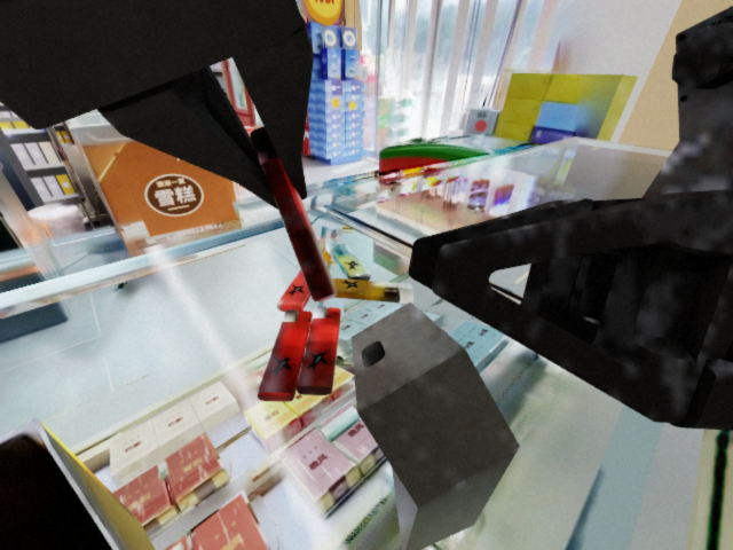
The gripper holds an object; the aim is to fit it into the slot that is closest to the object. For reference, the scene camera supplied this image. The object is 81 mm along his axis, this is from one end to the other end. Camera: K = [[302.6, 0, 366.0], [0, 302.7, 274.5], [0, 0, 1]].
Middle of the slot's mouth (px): [372, 353]
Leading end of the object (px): [326, 299]
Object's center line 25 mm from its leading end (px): [307, 248]
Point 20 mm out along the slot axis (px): [350, 316]
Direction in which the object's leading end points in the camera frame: [0.37, 0.93, -0.08]
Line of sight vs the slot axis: 70°
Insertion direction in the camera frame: [0.50, 0.85, 0.12]
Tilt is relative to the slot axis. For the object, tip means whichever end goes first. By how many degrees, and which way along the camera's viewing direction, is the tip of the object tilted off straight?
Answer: 11° toward the camera
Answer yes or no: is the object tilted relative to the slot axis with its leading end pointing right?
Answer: No
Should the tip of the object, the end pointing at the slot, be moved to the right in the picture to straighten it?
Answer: Yes
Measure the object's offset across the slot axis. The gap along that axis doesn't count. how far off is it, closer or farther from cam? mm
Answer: farther, 5.4 mm
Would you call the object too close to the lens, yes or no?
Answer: No
